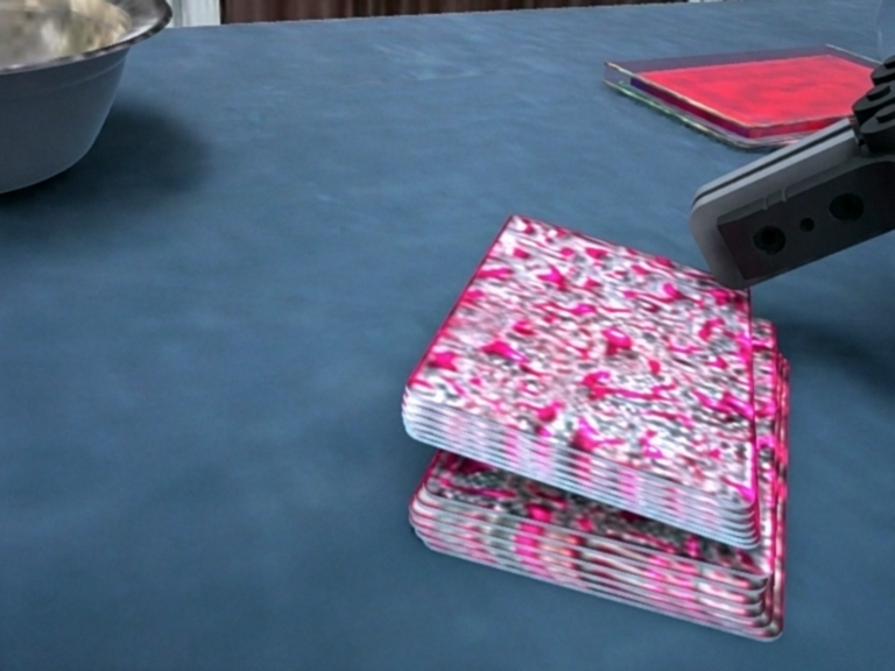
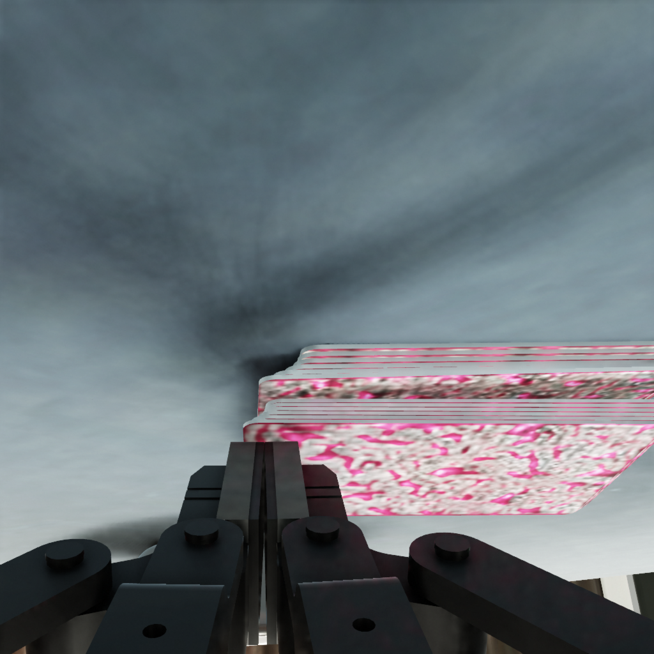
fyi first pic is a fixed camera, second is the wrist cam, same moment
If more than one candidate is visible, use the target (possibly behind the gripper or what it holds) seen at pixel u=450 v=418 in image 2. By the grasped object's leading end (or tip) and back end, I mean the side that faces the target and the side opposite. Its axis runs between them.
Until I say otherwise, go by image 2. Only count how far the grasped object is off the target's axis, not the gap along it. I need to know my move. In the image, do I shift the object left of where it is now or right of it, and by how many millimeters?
Right of it, 1 mm
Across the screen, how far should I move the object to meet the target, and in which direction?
1 mm to the right
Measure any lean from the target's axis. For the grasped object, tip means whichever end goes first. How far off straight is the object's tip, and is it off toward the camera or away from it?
8°, away from the camera
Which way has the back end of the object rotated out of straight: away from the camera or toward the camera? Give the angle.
Toward the camera, 8°
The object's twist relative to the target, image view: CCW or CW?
CCW
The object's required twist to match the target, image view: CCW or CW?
CW
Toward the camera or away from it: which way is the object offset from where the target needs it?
Away
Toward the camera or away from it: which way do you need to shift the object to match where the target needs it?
Toward
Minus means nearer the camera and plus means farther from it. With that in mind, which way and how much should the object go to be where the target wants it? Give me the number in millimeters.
-5 mm
